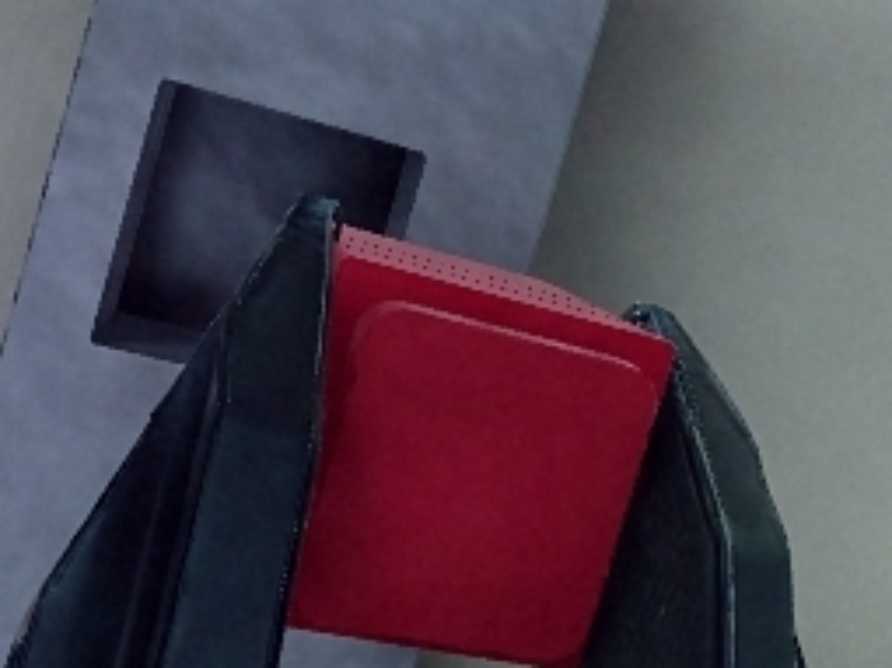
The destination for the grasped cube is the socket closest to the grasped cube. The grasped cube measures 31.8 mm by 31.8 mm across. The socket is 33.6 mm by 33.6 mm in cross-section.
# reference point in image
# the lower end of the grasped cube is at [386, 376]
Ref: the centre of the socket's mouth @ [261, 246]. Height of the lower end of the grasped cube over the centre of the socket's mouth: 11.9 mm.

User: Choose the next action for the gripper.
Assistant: Swing the grasped cube's back end 6° to the left, pivoting on its leading end. Move the grasped cube 14.2 mm to the left and 14.5 mm toward the top of the picture. Then slide it straight in.
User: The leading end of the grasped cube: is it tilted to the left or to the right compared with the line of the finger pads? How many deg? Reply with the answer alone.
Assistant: 1° right
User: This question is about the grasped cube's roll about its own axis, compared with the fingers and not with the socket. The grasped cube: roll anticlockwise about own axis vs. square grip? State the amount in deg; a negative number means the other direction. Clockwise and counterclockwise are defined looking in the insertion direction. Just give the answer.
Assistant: 2
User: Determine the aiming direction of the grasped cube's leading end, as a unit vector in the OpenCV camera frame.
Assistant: [-0.30, -0.12, 0.95]
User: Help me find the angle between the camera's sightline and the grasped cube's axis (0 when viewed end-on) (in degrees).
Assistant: 17
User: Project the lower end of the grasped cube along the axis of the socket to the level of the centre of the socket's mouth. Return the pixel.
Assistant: [378, 355]
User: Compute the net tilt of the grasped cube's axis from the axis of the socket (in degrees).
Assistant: 6
